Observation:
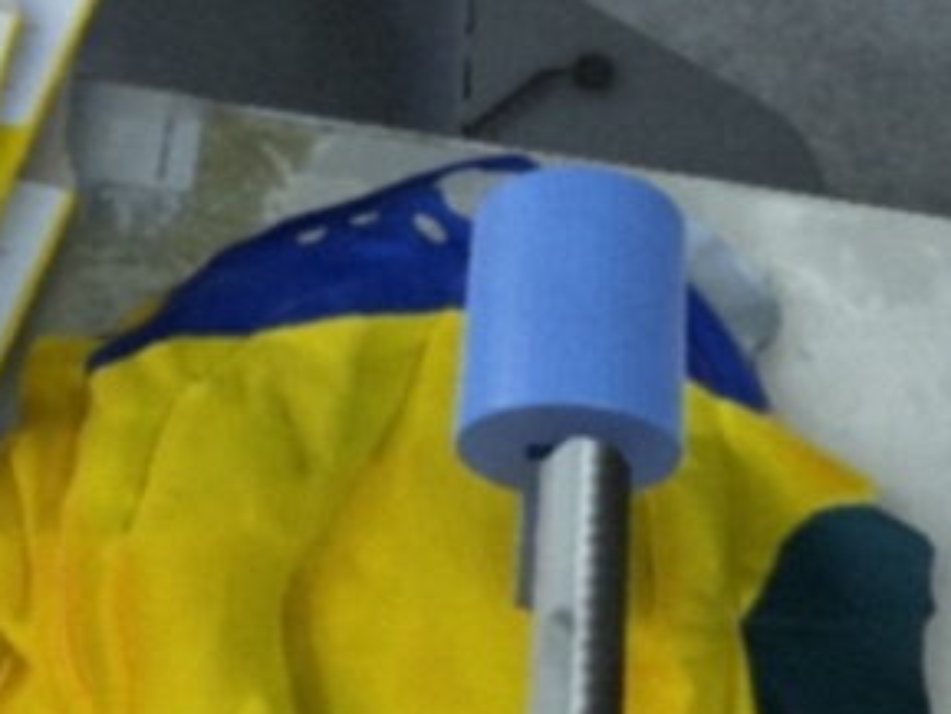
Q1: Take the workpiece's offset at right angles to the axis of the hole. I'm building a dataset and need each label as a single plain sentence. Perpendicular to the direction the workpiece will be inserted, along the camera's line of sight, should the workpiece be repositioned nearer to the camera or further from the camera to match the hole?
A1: It should be repositioned further from the camera.
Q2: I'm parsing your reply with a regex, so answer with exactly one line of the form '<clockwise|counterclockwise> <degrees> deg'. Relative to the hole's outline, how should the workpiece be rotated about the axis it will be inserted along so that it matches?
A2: counterclockwise 15 deg
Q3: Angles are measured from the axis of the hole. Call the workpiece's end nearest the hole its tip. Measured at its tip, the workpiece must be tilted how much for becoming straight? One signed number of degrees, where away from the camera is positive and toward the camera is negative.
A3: +3°
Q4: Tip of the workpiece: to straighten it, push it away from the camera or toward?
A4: Away
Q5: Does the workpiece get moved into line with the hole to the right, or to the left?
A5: left
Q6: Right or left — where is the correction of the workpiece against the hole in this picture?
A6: Left
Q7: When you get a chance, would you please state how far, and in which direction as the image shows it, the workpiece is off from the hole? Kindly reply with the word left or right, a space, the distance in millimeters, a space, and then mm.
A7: right 2.3 mm
